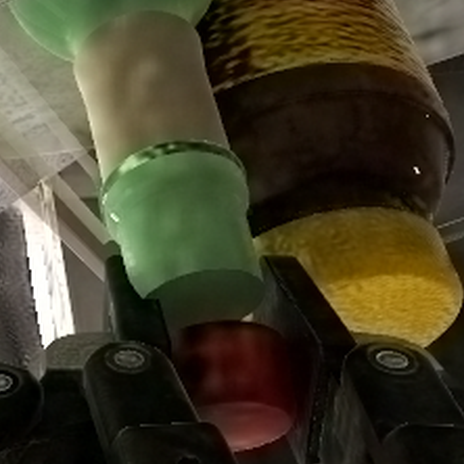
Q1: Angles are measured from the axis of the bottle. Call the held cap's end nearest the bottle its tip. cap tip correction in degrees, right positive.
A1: -5
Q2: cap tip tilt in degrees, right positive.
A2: 5
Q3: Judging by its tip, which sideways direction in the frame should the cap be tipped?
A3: Left
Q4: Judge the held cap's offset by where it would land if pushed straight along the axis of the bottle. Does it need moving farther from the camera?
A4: No.
